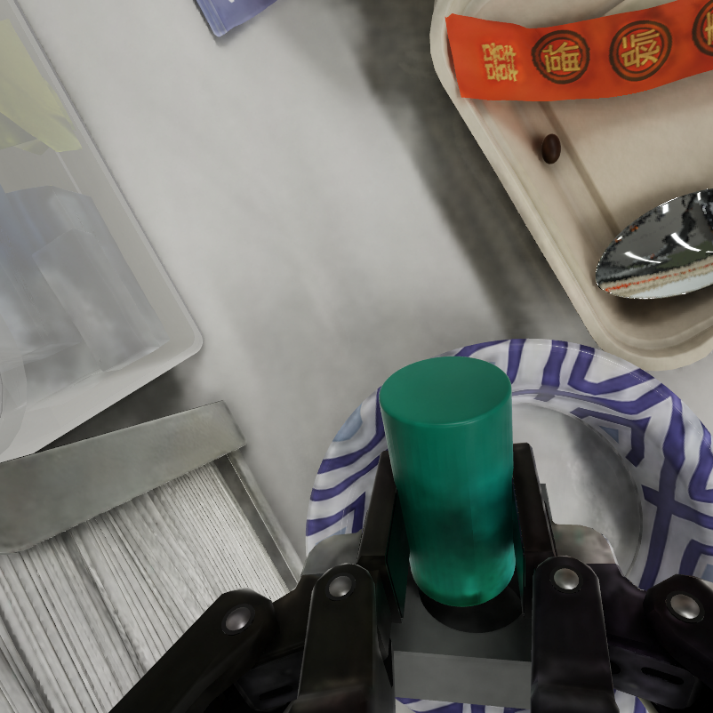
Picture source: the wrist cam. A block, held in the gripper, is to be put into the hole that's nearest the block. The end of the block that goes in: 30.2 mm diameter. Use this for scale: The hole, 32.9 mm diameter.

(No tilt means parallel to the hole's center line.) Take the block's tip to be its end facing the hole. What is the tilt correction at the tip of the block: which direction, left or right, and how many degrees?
Left, 4°

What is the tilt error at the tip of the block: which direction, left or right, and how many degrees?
Right, 4°

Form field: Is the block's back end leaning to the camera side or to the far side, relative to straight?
The back end leans 6° to the camera side.

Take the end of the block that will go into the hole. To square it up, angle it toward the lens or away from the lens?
Toward the lens

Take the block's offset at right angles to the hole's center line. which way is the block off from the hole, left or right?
left

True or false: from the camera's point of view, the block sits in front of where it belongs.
True

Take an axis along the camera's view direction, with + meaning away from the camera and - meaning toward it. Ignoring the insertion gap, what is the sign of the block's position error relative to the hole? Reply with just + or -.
-
